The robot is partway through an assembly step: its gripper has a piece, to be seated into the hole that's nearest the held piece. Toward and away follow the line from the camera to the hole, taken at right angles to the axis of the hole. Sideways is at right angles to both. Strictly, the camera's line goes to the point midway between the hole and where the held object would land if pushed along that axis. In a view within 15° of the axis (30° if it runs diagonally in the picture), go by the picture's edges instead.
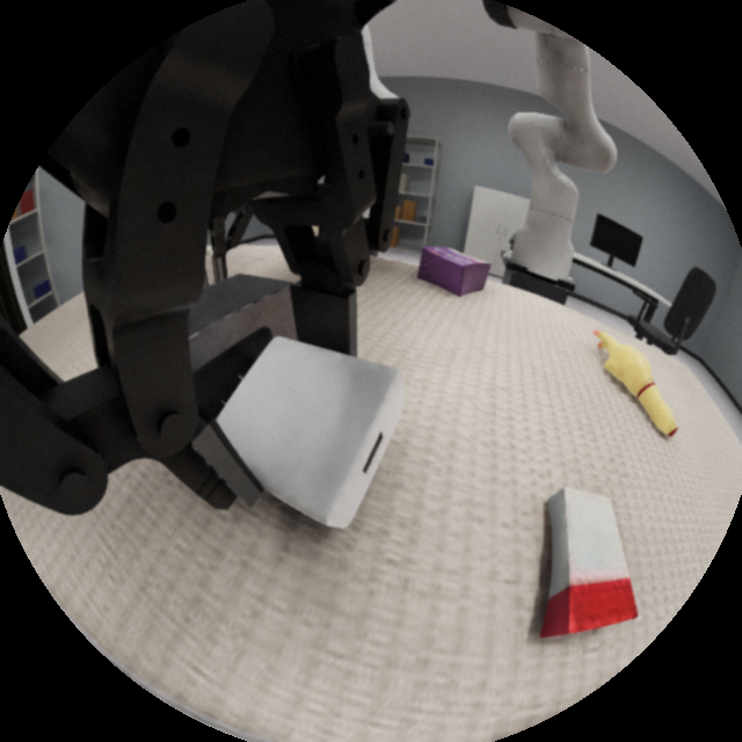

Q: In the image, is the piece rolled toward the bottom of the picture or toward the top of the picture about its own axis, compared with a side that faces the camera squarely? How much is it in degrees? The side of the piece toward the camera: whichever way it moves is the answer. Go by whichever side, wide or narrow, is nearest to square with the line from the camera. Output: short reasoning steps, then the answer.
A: Across its leading end, its midline runs from [222, 401] to [240, 374]
Square to the camera, that would run from [224, 403] to [238, 372]
So it's rolled about 13° toward the top of the picture
Final answer: up, 13°
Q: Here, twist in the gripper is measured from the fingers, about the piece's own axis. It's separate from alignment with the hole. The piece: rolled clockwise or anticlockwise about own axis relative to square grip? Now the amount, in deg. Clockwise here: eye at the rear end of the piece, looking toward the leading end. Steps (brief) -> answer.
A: Across its leading end, its midline runs from [222, 401] to [240, 374]
Square in the fingers, that would run from [219, 399] to [242, 377]
So it's rolled about 15° anticlockwise
Final answer: anticlockwise, 15°
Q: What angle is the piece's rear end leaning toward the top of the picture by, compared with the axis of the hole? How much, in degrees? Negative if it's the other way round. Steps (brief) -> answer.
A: Leading end at [231, 387]
50 mm back along its center line: [331, 434]
If it were straight, that would be at [333, 439]
The difference has a component of 3.9 px toward the top of the picture
At about 3.07 px/mm, that's 3.9 / 3.07 = 1.3 mm
Its rear end leans asin(1.3 / 50) = 1° that way, so its leading end points toward the bottom of the picture
Final answer: 1
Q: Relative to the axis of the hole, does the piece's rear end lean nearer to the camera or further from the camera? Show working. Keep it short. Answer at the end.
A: Leading end at [231, 387]
50 mm back along its center line: [331, 434]
If it were straight, that would be at [333, 439]
The difference has a component of 3.3 px nearer to the camera
At about 1.06 px/mm, that's 3.3 / 1.06 = 3.1 mm
Its rear end leans asin(3.1 / 50) = 4° that way, so its leading end points further from the camera
Final answer: nearer
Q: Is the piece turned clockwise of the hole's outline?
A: No.
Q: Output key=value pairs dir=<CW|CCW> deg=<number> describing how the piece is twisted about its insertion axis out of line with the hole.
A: dir=CCW deg=22
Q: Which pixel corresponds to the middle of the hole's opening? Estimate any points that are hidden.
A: [234, 377]
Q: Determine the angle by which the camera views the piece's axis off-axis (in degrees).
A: 43°
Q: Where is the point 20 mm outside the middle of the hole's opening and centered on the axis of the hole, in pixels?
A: [268, 395]
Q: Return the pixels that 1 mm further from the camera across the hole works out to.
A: 1.6
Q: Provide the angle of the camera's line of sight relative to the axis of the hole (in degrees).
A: 46°
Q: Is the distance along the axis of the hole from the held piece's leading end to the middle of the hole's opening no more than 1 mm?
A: yes
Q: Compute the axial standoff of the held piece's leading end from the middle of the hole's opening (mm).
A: 0.6 mm
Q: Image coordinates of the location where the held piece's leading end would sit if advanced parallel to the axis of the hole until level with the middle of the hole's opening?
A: [230, 387]
